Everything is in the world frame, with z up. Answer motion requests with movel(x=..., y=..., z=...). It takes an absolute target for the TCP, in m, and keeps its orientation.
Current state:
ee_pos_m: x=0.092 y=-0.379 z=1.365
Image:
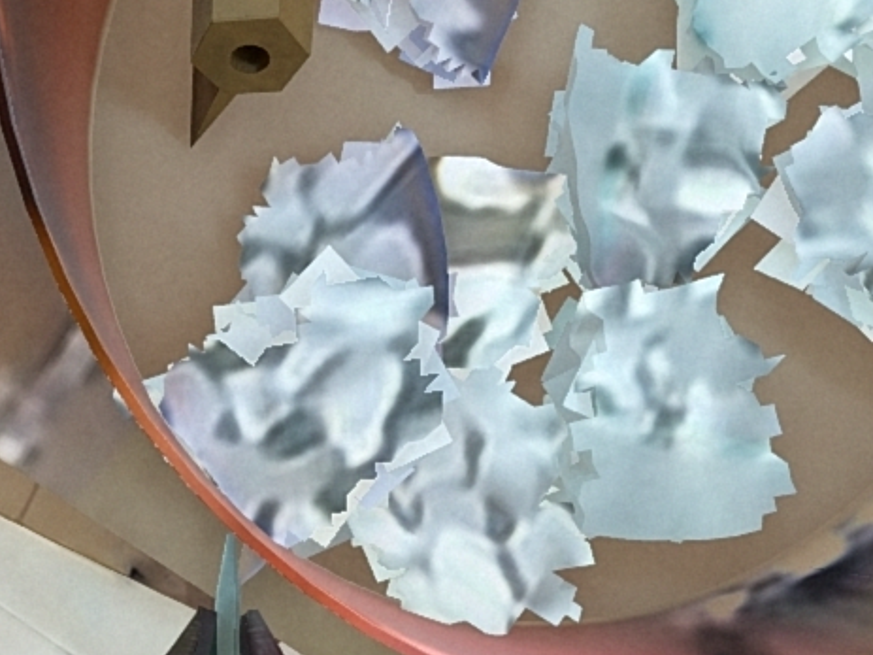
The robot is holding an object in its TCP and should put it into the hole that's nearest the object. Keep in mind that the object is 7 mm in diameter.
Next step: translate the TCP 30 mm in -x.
movel(x=0.062, y=-0.379, z=1.365)
